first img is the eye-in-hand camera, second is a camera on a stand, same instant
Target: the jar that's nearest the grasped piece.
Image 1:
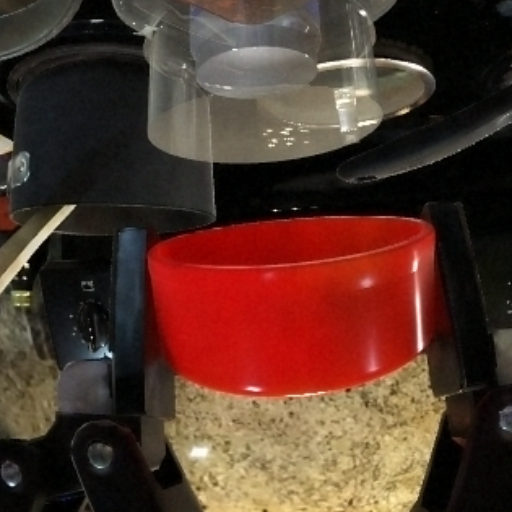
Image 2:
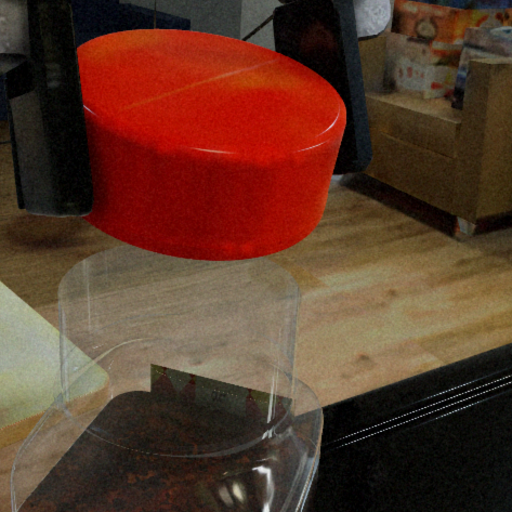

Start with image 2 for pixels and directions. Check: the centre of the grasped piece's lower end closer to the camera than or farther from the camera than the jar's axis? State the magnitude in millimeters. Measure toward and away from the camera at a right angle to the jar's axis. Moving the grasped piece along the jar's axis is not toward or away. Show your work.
Image 2: leading end at (191, 179), jar at (181, 286)
Image 1: leading end at (289, 232), jar at (265, 133)
Let g be the gap along the axis, d the offset away from image 2's camera, and s the offset to the right in image 2
s ≈ 1.2 mm
In image 2 it looks 21.8 mm out along the axis: 0.89 g + 0.45 d = 21.8
In image 1 it looks 19.8 mm out along the axis: 0.95 g - 0.27 d + 0.14 s = 19.8
Solving: g = 22.0 mm, d = 4.8 mm
Answer: 4.8 mm farther
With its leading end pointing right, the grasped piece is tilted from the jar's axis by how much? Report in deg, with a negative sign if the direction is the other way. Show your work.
Leading end at (191, 179)
20 mm back along its center line: (207, 91)
If it were straight, that would be at (195, 82)
The difference has a component of 11.9 px right
At about 5.15 px/mm, that's 11.9 / 5.15 = 2.3 mm
Its rear end leans asin(2.3 / 20) = 7° that way, so its leading end points left
Answer: -7
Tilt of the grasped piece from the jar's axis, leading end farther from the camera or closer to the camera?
farther
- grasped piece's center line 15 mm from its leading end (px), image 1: (295, 305)
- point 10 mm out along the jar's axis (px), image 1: (269, 179)
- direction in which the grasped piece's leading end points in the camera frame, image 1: [-0.07, -1.00, 0.01]
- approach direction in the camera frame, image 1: [-0.09, -0.96, 0.26]
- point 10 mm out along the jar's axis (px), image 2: (183, 242)
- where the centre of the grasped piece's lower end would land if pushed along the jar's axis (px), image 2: (187, 276)
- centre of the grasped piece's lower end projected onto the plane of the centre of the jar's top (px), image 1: (280, 127)
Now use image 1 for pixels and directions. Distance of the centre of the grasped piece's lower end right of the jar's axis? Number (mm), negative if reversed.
+3.3
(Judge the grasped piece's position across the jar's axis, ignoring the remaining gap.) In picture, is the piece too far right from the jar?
Yes
